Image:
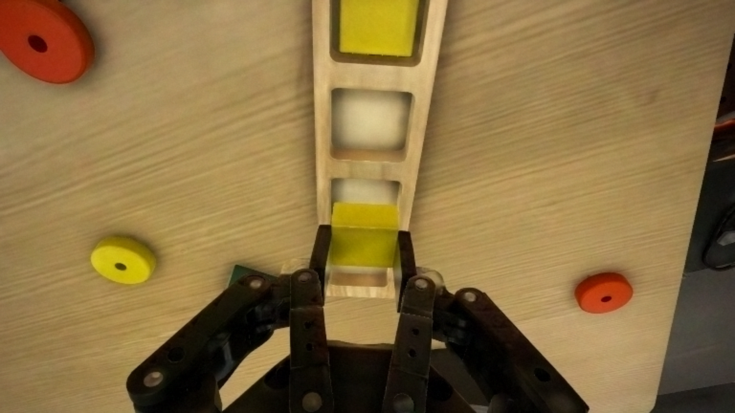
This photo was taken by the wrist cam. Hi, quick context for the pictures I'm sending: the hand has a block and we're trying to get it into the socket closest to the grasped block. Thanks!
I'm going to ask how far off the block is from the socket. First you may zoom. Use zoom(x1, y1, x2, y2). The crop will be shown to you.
zoom(310, 150, 440, 280)
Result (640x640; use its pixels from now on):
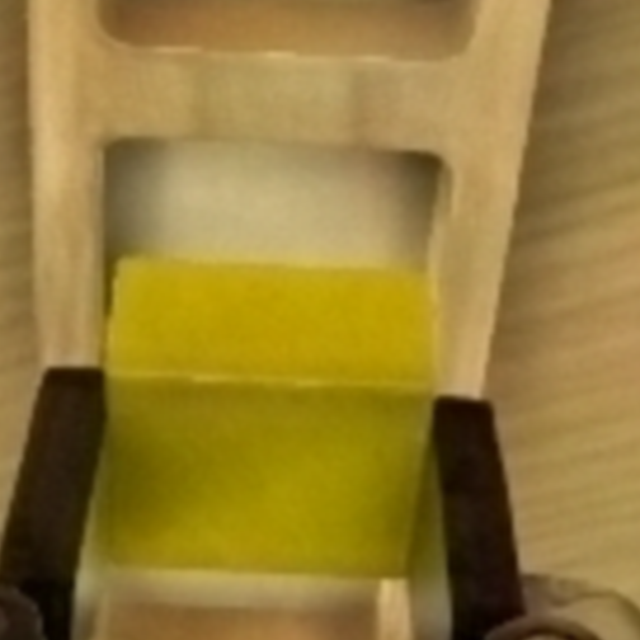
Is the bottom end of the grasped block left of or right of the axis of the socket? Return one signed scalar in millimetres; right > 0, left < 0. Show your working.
Leading end at (268, 363), socket at (267, 282)
Gap along the axis ≈ 19.5 mm
Pushed straight in, it lands at (268, 247)
Its miss has a component of 1.3 px right
Scale that way ≈ 8.75 px/mm
Offset = 1.3 / 8.75 = 0.1 mm
So: 0.1
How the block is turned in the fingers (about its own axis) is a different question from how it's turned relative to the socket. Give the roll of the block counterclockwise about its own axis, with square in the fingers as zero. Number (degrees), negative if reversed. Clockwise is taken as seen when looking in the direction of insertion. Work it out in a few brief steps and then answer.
Across its leading end, its midline runs from (118, 355) to (418, 370)
Square in the fingers, that would run from (118, 354) to (417, 372)
So it's rolled about 1° counterclockwise
So: 1
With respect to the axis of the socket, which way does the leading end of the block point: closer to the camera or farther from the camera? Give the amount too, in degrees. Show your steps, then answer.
If it were straight, the block would be seen about 43° from end-on
It's seen about 48° from end-on
Its back end leans 48 - 43 = 5° farther from the camera, so its leading end points closer to the camera
So: 5° closer
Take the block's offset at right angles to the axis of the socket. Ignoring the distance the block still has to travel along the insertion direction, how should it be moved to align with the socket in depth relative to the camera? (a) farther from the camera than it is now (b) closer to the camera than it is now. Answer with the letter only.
a
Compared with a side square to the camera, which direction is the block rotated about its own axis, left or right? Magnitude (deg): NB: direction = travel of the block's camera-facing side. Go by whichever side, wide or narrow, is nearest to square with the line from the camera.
1° right
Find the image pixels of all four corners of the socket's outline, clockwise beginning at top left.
(96, 136), (458, 154), (419, 412), (94, 398)
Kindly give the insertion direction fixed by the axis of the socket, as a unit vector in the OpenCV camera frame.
[-0.01, -0.64, 0.77]
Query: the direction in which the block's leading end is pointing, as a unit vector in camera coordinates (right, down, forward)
[0.02, -0.71, 0.70]
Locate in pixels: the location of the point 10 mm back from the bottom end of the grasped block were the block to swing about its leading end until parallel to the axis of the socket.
(268, 429)
